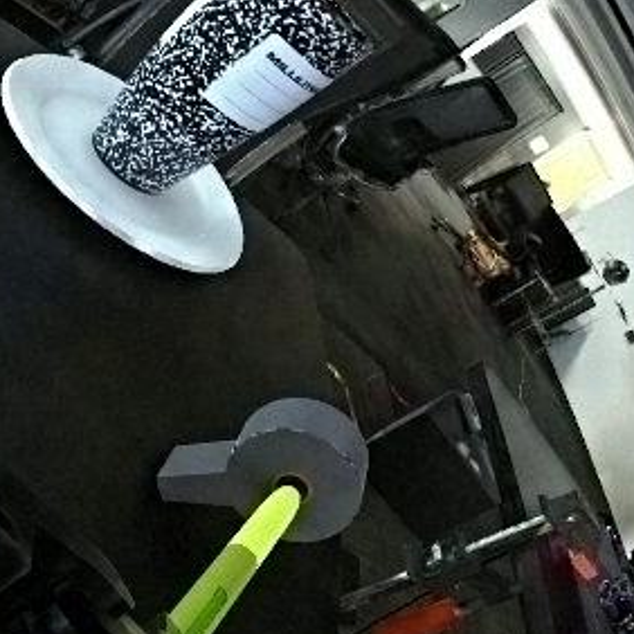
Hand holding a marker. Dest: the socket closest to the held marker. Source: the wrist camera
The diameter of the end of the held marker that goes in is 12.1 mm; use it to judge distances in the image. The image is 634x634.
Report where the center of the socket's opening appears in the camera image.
(291, 489)
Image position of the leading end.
(289, 495)
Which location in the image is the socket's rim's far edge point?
(287, 501)
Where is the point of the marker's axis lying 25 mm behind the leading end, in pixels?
(267, 524)
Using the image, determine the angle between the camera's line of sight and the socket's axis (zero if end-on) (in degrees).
38
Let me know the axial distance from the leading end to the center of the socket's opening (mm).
3
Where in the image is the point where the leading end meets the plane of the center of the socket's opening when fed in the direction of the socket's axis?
(291, 490)
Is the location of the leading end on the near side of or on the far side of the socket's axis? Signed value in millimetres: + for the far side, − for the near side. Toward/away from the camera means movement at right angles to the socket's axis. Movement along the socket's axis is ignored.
1
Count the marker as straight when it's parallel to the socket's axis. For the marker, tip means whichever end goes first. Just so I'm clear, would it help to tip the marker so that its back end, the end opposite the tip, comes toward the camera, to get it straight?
No
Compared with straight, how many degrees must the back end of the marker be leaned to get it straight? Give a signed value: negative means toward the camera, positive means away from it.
+9°
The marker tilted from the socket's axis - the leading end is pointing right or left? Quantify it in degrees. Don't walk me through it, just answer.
10° right
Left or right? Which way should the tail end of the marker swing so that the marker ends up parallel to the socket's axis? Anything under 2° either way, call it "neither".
Right
